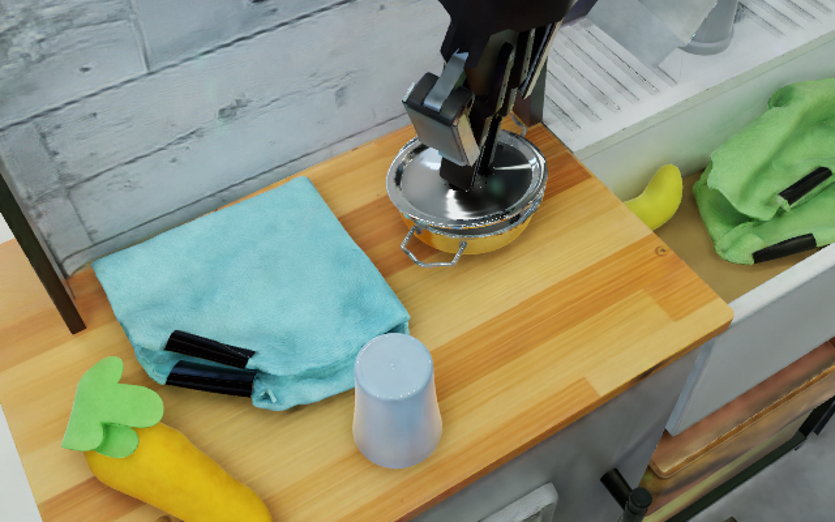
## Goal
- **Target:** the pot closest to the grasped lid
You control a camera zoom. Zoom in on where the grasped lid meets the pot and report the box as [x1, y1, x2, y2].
[300, 110, 590, 400]
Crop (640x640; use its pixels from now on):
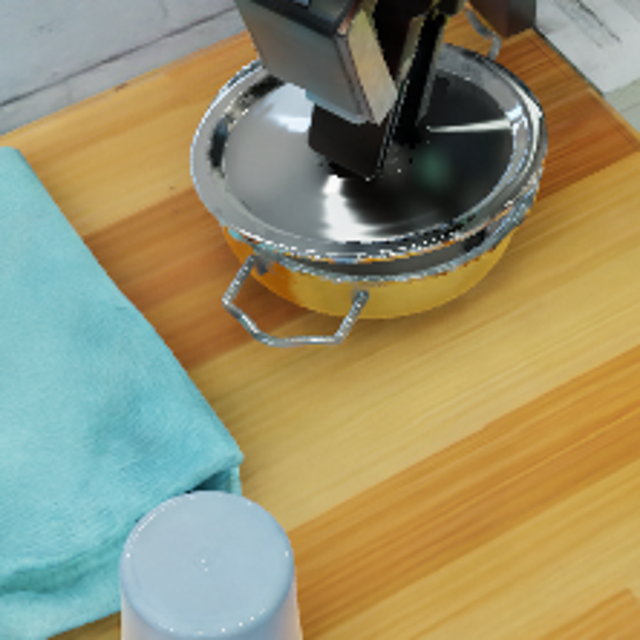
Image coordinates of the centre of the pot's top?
[369, 148]
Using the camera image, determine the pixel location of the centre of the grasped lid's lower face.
[367, 149]
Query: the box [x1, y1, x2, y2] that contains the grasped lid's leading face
[217, 59, 522, 250]
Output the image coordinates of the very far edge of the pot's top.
[375, 28]
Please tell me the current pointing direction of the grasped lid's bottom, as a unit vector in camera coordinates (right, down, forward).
[0.12, 0.72, 0.68]
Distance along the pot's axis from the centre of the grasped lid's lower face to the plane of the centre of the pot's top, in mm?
11 mm
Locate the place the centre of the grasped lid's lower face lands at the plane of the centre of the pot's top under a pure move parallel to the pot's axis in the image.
[366, 177]
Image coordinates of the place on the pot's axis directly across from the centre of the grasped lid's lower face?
[370, 120]
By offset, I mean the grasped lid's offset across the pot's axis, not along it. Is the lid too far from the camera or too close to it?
Too close to the camera, by 11 mm.
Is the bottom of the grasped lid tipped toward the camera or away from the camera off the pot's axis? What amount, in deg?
toward, 8°
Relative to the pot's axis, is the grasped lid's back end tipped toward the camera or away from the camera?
away
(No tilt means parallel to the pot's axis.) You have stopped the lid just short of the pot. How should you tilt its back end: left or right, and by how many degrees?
Right, 7°
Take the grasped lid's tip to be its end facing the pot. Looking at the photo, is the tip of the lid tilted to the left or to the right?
To the right.
